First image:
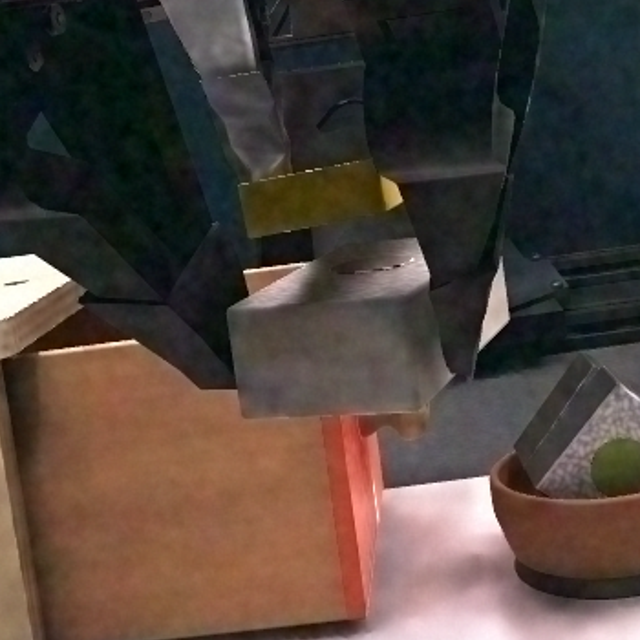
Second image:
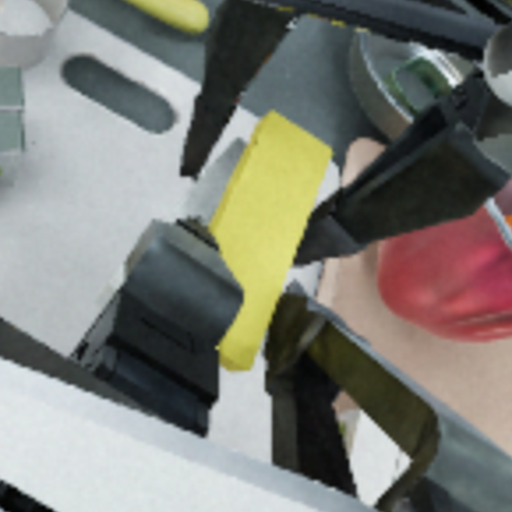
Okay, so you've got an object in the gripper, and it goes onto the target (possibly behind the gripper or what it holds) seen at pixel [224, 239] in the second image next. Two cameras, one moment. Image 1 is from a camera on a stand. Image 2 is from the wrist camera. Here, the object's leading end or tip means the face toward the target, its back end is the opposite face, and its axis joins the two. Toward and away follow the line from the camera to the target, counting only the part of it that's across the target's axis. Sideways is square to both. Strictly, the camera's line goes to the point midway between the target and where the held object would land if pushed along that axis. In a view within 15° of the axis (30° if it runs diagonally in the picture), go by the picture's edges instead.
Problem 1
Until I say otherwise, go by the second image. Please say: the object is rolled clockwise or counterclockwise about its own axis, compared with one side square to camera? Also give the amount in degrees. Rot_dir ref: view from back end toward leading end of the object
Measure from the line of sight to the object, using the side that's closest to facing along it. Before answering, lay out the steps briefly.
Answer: Across its leading end, its midline runs from [214, 212] to [281, 256]
Square to the camera, that would run from [228, 197] to [268, 273]
So it's rolled about 33° counterclockwise
Answer: Counterclockwise, 33°
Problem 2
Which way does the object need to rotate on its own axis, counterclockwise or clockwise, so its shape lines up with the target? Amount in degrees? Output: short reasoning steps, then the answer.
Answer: Across its leading end, its midline runs from [214, 212] to [281, 256]
Matched to the target, that would run from [218, 205] to [277, 264]
So it's rolled about 13° counterclockwise
Answer: Clockwise, 13°
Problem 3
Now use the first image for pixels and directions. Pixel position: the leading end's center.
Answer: [344, 215]
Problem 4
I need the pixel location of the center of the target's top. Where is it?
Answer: [368, 263]
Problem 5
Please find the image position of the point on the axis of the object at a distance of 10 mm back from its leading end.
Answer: [334, 166]
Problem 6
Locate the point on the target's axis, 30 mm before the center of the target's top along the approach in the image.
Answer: [347, 116]
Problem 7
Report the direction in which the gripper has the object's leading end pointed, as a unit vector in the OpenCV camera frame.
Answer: [0.19, 0.98, 0.00]
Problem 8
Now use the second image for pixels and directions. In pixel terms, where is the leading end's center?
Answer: [247, 234]
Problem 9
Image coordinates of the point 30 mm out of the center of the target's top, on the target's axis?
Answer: [266, 203]
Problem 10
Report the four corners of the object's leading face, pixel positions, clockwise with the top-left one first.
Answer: [257, 120], [317, 160], [235, 376], [159, 328]
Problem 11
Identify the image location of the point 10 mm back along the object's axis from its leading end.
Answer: [263, 226]
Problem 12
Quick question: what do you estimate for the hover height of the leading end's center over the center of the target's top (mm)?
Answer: 10.3 mm
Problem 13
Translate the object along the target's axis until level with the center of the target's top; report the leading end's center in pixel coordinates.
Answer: [234, 246]
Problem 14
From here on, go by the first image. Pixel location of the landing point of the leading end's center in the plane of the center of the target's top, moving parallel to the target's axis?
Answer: [351, 265]
